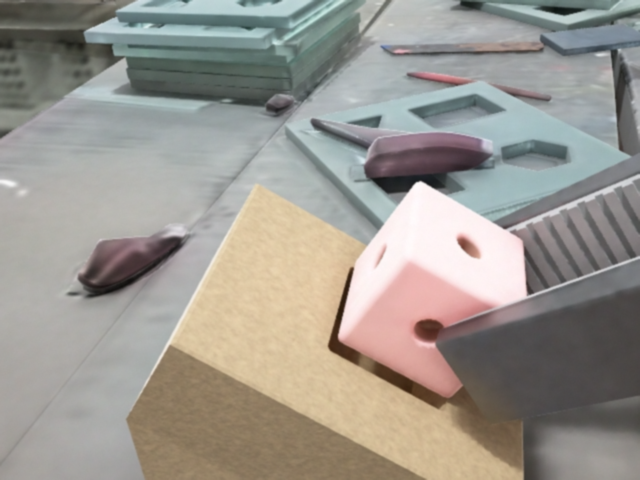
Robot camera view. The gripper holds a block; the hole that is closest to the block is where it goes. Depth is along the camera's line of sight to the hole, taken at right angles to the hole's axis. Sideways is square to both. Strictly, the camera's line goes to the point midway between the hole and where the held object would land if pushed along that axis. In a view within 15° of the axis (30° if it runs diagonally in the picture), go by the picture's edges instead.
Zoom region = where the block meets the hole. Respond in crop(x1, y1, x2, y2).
crop(260, 210, 530, 480)
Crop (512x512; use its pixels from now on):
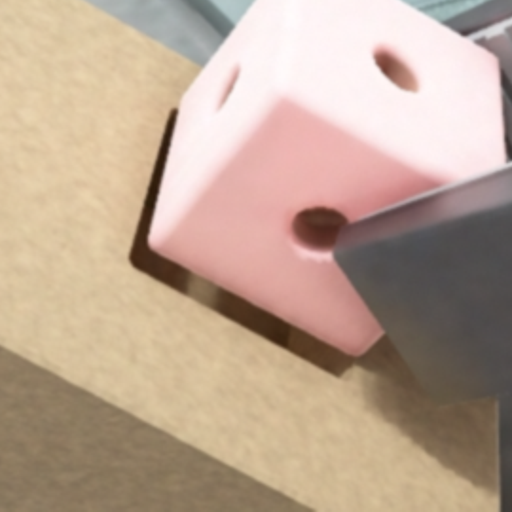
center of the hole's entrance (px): (256, 236)
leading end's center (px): (263, 223)
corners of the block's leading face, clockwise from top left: (179, 98), (366, 201), (357, 364), (142, 250)
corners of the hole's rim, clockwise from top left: (171, 104), (366, 213), (351, 385), (126, 263)
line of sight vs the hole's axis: 51.7°
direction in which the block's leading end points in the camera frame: [-0.46, 0.67, 0.58]
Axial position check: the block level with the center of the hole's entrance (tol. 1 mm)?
yes
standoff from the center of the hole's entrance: 0.3 mm
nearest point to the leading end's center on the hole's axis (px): (257, 235)
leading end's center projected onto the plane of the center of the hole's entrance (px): (262, 225)
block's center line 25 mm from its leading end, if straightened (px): (377, 94)
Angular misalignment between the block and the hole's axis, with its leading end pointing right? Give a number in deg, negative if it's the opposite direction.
0.0
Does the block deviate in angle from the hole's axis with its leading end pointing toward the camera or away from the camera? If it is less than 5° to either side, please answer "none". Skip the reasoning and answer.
none
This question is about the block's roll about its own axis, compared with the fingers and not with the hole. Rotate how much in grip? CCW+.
-7.8°
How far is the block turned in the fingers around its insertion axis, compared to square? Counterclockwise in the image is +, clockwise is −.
7.8°
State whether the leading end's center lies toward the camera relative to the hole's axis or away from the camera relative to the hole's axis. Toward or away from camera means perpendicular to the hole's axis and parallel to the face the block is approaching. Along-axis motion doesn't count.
away
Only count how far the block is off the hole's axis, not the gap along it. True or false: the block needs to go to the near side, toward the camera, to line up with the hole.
True
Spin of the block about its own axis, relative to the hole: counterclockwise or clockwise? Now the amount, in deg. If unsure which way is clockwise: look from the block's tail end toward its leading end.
counterclockwise, 1.1°
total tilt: 0.6°
